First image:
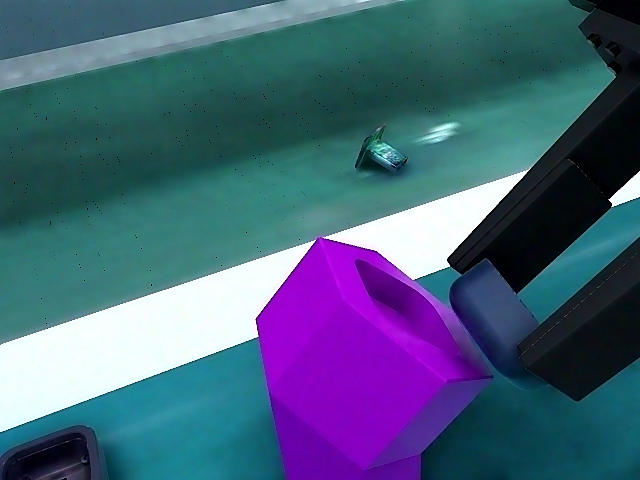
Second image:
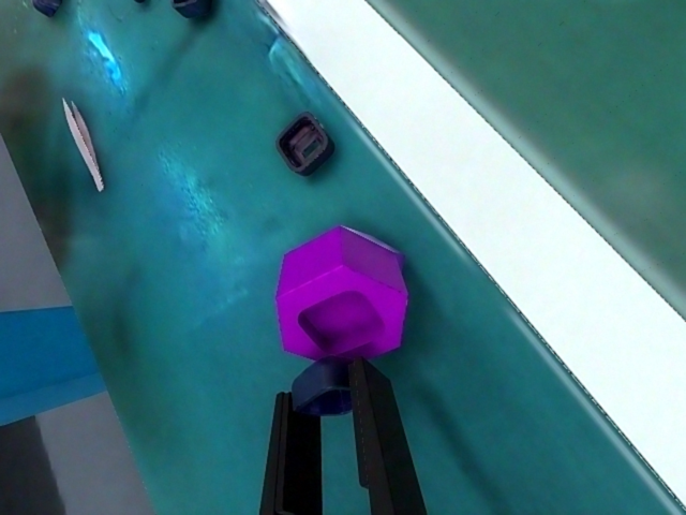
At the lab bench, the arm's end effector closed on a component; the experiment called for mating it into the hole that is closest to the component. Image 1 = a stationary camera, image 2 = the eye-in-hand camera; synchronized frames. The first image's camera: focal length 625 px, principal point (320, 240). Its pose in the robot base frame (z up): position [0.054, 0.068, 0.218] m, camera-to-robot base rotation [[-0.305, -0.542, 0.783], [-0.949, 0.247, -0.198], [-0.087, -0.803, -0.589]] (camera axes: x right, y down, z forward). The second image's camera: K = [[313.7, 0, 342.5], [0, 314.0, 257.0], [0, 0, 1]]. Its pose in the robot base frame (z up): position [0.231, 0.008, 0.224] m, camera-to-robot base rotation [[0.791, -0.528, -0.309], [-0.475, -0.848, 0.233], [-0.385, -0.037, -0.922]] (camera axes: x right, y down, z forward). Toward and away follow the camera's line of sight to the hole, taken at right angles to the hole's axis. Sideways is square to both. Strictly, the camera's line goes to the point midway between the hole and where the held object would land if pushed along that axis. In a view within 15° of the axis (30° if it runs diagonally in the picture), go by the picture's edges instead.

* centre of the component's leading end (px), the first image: (481, 346)
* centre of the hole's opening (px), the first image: (406, 305)
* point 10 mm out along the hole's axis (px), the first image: (429, 279)
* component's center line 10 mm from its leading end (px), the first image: (512, 324)
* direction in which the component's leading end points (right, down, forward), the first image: [-0.78, 0.60, 0.16]
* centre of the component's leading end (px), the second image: (331, 368)
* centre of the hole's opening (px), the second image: (342, 324)
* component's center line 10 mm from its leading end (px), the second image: (334, 390)
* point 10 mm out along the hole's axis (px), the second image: (343, 342)
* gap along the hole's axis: 6 mm
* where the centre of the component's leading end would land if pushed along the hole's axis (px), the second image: (331, 357)
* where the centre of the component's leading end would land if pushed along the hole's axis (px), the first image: (467, 361)

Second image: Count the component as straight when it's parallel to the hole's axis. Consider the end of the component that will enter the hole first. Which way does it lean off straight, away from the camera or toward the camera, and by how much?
Toward the camera, 14°

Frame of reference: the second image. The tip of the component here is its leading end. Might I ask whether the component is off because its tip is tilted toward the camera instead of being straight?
Yes

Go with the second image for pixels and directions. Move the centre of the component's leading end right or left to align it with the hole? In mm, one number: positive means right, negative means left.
6

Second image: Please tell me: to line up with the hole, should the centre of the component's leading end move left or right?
right

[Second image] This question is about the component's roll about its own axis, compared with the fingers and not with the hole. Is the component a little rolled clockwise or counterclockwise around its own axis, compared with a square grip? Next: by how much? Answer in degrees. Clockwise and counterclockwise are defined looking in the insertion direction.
21 degrees counterclockwise

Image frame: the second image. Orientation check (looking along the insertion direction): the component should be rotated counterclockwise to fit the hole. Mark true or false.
False

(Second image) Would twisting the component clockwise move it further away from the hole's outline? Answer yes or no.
No

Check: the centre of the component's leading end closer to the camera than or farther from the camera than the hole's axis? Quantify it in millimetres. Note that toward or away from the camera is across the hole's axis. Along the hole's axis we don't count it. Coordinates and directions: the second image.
21 mm farther

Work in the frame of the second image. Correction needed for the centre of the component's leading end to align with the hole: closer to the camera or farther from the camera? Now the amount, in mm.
21 mm closer
